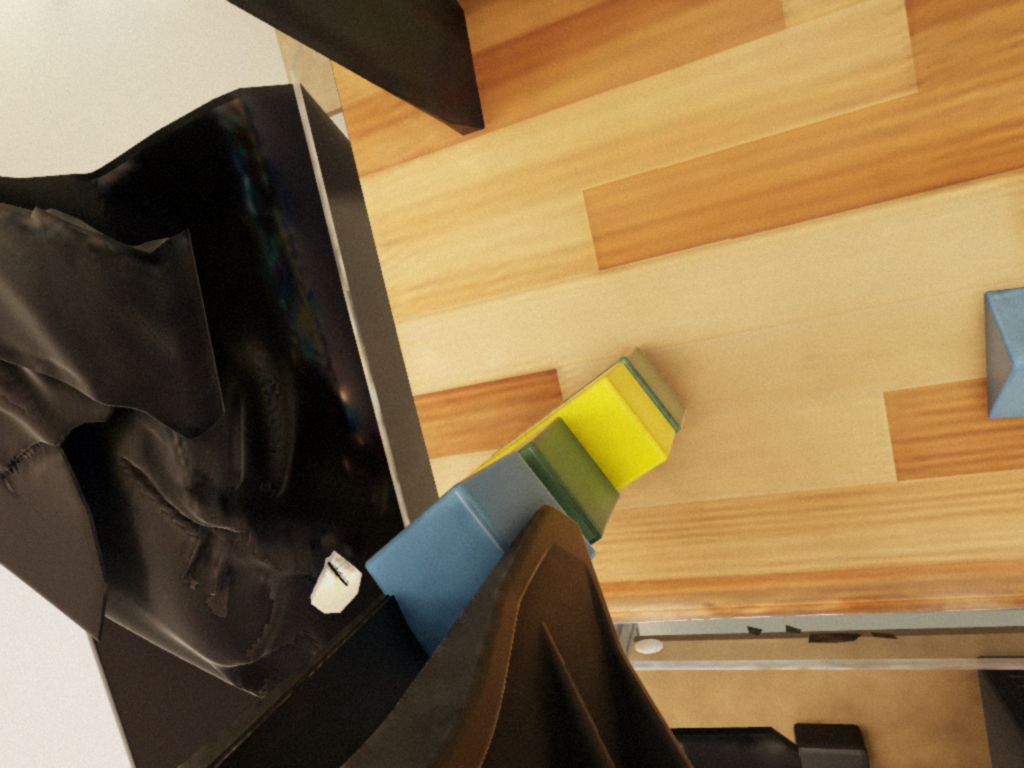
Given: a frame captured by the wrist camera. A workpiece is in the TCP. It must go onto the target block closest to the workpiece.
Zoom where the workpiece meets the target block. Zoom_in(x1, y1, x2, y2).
zoom_in(320, 370, 630, 680)
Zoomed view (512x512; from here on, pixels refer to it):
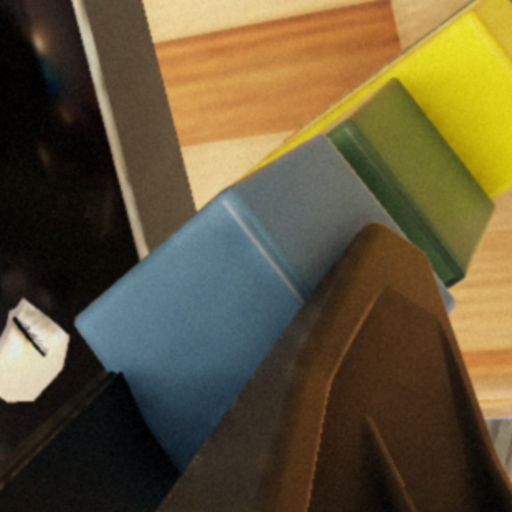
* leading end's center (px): (316, 271)
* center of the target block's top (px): (333, 248)
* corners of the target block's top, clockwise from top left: (209, 219), (346, 118), (469, 279), (322, 370)
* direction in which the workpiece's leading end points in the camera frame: [0.38, -0.13, 0.91]
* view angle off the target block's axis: 30°
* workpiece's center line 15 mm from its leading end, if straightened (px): (278, 321)
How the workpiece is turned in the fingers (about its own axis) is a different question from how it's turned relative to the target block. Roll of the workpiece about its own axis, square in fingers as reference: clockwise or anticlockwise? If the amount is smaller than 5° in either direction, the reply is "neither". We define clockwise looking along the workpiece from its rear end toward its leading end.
anticlockwise
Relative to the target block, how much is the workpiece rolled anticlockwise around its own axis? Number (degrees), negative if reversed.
4
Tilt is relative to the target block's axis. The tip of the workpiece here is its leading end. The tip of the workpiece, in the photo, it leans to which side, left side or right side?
right
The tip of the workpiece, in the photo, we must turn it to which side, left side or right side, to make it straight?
left
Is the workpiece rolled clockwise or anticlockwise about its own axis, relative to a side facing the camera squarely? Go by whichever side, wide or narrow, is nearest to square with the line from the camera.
clockwise
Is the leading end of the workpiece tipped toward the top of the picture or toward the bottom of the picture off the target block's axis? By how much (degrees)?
3° down
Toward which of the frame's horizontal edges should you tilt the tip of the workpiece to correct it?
Toward the top edge
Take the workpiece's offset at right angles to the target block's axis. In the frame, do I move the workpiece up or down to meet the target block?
down
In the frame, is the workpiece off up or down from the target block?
up
